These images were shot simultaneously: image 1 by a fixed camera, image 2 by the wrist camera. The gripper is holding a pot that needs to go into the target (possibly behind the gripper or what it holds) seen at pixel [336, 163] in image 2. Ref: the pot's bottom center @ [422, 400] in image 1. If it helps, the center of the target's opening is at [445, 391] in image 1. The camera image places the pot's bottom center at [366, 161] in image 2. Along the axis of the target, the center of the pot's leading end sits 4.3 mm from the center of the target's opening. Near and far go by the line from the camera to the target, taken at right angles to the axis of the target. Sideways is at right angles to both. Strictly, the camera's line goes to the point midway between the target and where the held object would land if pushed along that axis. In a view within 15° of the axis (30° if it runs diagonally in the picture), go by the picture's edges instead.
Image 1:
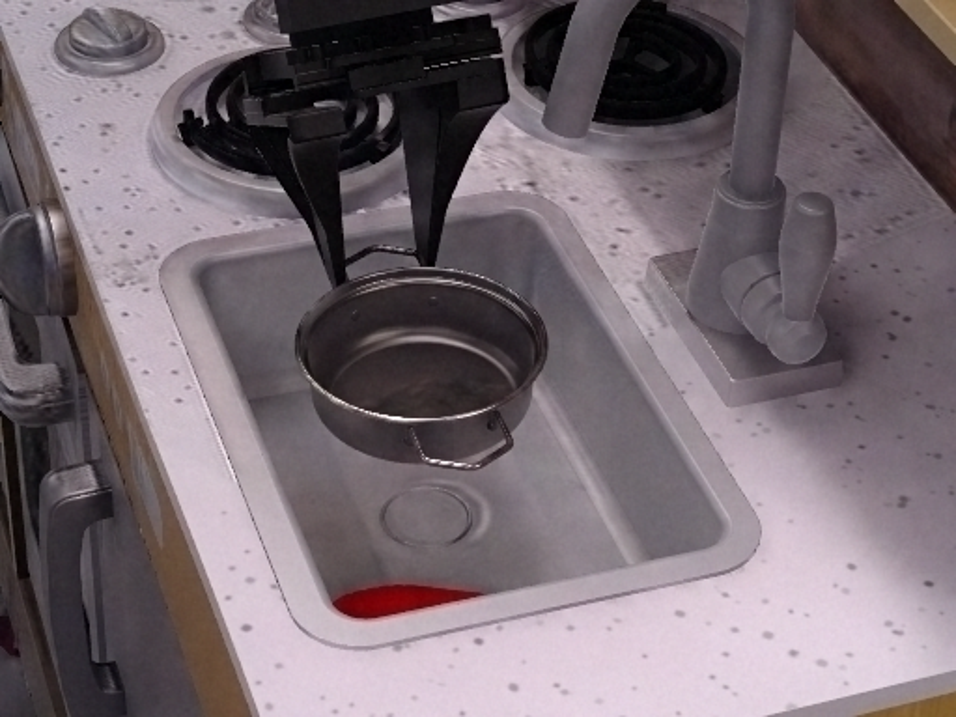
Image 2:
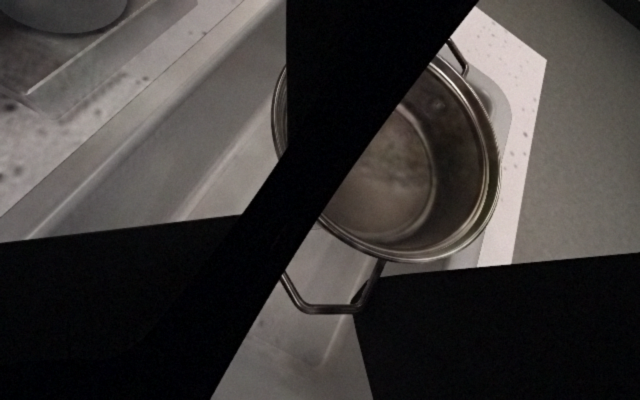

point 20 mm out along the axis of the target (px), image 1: [446, 352]
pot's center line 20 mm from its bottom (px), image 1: [421, 361]
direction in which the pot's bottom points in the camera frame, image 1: [-0.01, 0.79, 0.62]
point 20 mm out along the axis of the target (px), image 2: [350, 144]
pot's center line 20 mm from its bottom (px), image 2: [387, 143]
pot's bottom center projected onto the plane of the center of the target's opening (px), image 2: [362, 164]
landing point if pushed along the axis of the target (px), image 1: [421, 408]

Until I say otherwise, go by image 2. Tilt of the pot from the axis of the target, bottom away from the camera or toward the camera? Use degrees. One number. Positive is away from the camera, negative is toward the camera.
0

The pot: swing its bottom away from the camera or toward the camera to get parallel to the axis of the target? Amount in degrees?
0°

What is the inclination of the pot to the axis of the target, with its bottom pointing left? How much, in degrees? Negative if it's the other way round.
1

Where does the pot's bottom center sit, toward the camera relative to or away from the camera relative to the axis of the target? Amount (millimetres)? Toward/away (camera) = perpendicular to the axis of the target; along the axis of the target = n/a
10.6 mm away
